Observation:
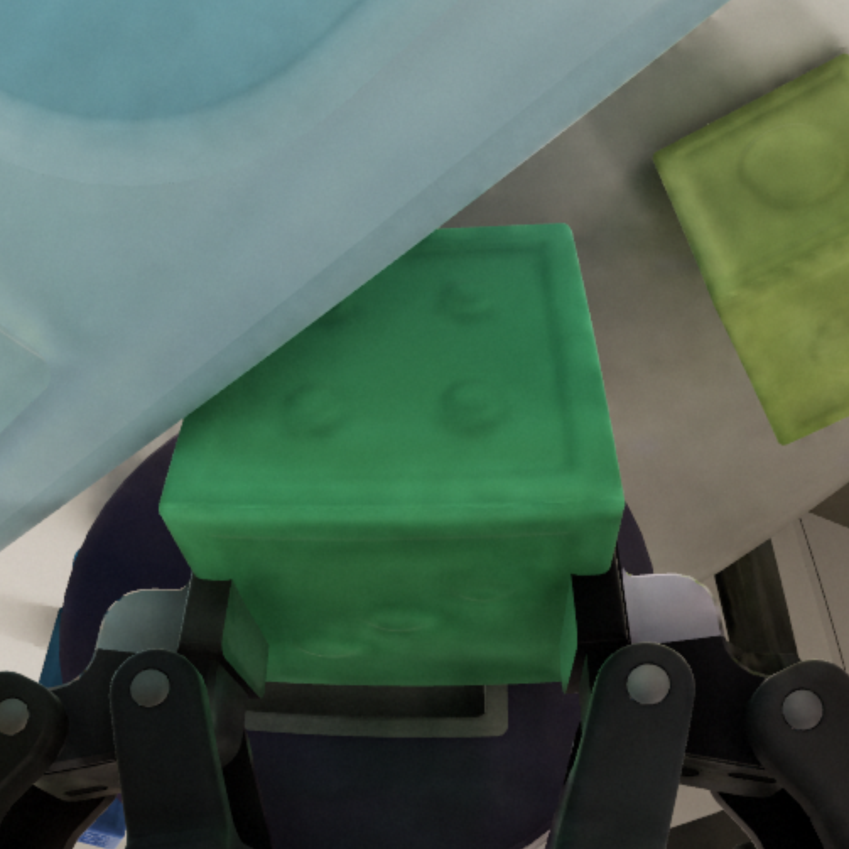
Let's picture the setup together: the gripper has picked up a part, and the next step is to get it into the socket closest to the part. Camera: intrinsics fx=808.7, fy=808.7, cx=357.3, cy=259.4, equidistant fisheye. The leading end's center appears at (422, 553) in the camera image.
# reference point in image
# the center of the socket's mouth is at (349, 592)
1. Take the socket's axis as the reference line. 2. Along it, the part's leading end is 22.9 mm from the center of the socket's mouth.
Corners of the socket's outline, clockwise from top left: (239, 484), (481, 483), (486, 717), (197, 706)
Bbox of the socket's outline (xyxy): [197, 483, 486, 717]
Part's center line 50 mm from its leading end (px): (402, 366)
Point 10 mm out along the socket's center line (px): (343, 570)
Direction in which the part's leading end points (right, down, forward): [0.11, 0.78, 0.61]
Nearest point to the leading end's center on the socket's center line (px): (335, 537)
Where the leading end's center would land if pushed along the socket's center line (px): (426, 608)

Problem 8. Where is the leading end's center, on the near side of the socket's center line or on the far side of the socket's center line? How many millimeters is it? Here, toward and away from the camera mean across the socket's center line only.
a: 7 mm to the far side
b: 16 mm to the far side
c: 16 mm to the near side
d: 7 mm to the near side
d

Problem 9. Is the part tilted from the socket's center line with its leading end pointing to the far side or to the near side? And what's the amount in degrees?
Near side, 1°

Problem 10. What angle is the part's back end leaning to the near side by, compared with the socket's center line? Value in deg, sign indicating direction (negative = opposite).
-1

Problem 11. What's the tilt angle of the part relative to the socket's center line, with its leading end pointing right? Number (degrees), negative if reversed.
1

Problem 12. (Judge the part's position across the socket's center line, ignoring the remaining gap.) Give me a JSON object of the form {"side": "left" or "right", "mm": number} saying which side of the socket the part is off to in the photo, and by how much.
{"side": "right", "mm": 15}

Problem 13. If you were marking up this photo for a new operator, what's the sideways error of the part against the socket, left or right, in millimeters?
Right, 15 mm
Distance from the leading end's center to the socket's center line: 17 mm
